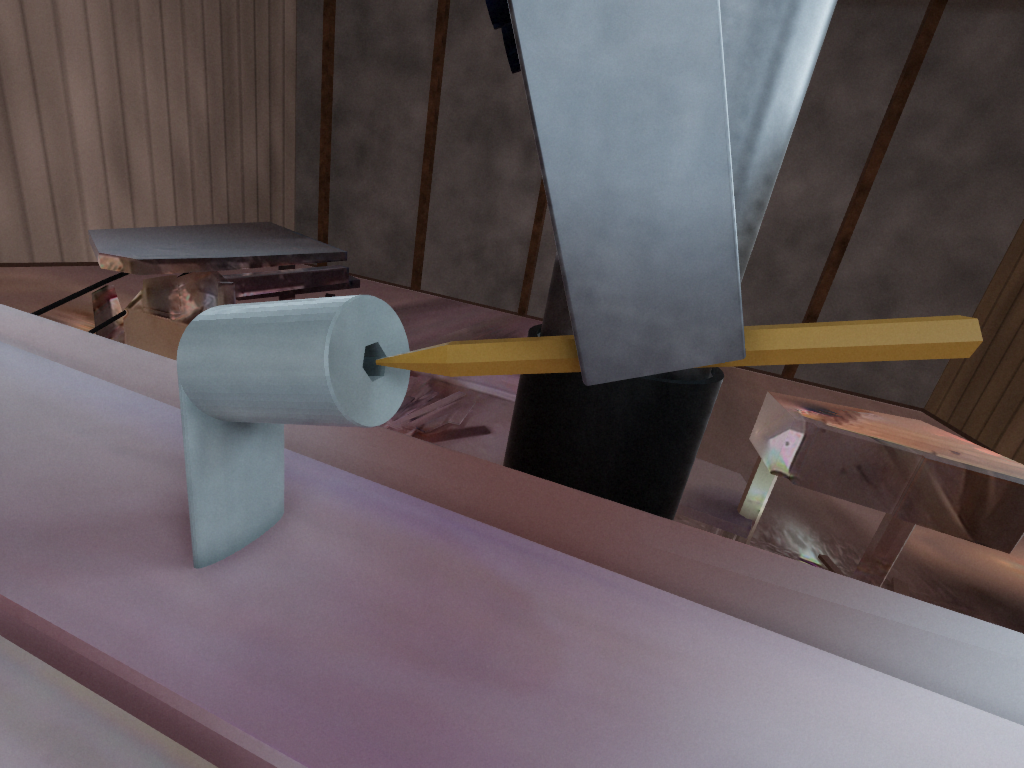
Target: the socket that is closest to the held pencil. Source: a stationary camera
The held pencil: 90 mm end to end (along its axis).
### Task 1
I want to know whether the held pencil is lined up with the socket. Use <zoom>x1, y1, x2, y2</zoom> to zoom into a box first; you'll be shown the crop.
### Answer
<zoom>330, 270, 540, 480</zoom>
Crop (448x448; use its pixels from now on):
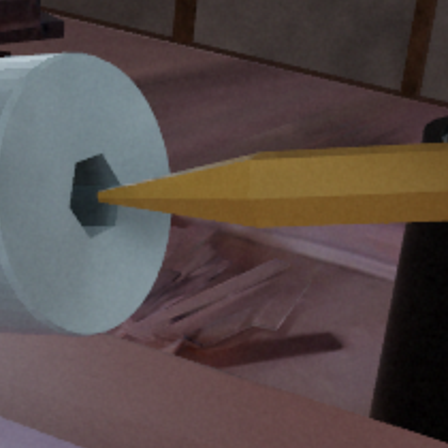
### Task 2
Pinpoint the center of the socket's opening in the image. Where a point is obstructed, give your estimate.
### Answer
[96, 195]
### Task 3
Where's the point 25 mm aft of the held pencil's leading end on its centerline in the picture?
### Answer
[393, 183]
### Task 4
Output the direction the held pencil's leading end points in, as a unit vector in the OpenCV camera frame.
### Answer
[-0.98, 0.03, 0.18]
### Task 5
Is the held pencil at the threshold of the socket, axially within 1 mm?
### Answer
Yes
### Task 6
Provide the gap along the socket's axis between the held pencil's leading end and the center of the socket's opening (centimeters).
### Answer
0.04 cm
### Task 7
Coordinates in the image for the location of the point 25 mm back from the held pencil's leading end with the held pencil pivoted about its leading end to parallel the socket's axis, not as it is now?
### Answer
[380, 192]
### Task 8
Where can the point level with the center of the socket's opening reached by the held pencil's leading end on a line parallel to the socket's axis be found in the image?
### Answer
[95, 196]
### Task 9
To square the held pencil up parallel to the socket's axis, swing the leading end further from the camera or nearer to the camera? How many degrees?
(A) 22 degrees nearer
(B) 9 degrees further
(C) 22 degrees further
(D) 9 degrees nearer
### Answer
B
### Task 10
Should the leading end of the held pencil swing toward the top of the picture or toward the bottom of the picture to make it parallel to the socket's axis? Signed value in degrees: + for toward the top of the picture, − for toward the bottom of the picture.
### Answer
2
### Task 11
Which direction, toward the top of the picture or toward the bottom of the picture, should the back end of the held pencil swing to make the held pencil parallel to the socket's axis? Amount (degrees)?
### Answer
Down, 2 degrees
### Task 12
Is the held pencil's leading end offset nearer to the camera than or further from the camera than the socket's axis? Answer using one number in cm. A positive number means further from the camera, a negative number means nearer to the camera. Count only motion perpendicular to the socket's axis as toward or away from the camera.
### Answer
0.00
